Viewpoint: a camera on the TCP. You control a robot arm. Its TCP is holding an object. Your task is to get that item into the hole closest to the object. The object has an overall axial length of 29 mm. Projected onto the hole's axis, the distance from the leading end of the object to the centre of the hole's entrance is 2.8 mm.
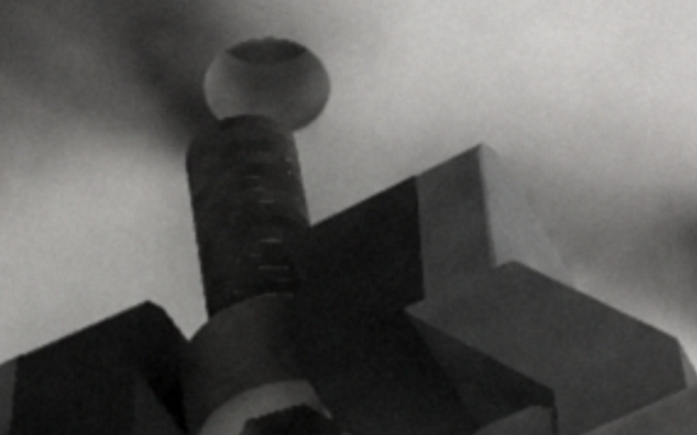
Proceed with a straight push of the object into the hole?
No. Tilt the object's rear end 6° to the left and 5° toward the viewer, pivoting on its leading end. Shift the object 2.0 mm to the right and 3.8 mm toward the viewer. Then guide it straight in.
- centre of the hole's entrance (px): (266, 88)
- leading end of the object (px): (240, 153)
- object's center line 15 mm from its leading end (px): (264, 299)
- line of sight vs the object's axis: 44°
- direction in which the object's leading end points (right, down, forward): [-0.21, -0.68, 0.70]
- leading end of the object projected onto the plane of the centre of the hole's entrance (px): (240, 129)
